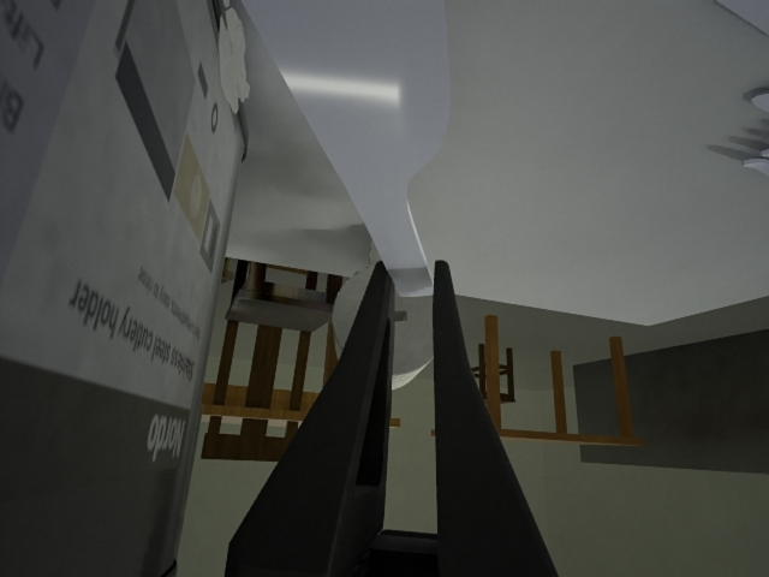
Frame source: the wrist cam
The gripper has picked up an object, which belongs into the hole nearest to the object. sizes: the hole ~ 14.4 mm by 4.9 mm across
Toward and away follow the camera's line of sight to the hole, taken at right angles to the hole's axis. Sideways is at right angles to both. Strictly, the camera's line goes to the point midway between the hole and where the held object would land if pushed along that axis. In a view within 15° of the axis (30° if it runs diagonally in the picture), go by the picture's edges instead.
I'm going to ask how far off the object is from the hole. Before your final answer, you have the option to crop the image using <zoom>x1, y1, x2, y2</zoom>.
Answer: <zoom>320, 220, 470, 370</zoom>
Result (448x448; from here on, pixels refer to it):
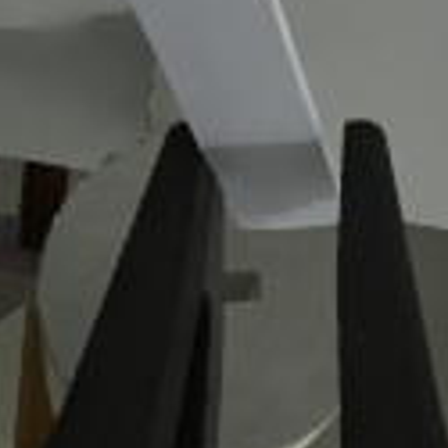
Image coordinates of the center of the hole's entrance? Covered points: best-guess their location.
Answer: (212, 288)
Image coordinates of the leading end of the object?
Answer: (293, 220)
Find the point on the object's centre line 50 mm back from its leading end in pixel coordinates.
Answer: (254, 81)
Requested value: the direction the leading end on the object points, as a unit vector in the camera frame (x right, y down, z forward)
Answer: [0.13, 0.23, 0.96]
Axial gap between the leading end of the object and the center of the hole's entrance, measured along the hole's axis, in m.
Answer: 0.0414 m
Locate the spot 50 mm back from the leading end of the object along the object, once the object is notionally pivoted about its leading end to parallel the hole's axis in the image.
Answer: (383, 27)
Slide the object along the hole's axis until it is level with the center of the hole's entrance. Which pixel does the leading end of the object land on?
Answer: (251, 310)
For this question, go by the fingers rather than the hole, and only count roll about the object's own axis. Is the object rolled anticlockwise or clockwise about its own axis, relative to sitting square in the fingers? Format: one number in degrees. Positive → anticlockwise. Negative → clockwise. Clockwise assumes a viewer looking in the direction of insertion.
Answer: 5
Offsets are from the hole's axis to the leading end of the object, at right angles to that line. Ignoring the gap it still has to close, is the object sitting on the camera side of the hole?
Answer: Yes
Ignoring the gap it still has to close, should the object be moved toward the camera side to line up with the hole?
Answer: No
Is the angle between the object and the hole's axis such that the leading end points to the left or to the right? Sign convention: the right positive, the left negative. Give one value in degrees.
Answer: 9
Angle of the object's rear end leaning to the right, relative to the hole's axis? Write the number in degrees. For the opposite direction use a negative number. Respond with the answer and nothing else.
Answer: -9
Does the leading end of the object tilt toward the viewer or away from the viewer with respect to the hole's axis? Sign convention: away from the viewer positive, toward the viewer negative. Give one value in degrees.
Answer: 9
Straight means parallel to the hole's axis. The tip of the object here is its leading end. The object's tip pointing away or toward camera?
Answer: away
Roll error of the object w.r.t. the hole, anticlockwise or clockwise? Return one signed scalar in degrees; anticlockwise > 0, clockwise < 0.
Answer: -1
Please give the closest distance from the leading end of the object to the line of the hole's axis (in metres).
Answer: 0.0064 m
